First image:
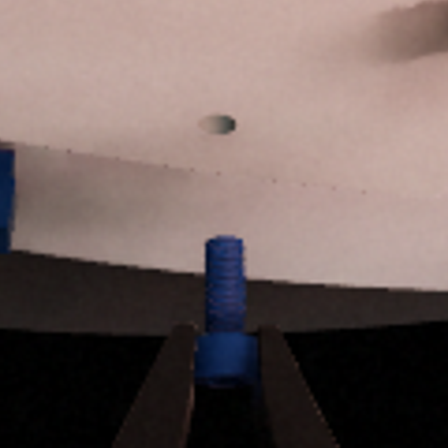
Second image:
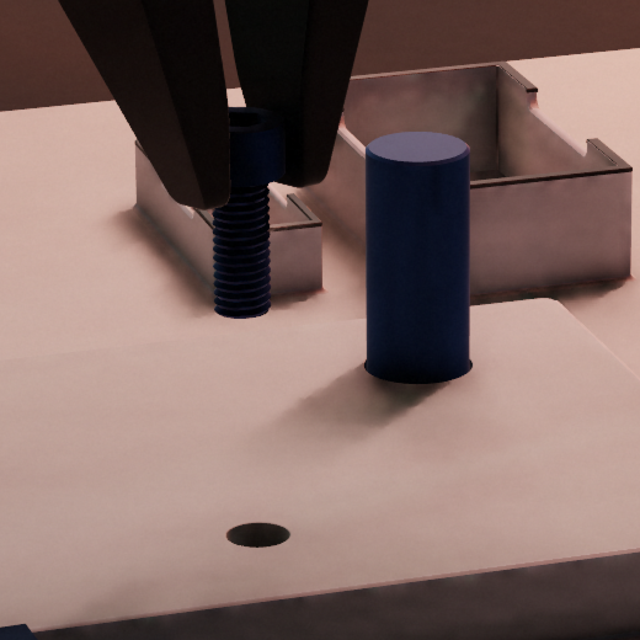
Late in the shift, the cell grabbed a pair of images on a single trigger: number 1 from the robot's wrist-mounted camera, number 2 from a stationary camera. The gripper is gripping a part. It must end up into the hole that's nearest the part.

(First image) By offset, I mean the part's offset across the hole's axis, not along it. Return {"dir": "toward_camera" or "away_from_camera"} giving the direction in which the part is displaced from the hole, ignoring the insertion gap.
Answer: {"dir": "toward_camera"}
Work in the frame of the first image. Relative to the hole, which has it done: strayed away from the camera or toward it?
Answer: toward
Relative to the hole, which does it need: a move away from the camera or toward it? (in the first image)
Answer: away
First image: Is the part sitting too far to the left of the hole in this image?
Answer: No
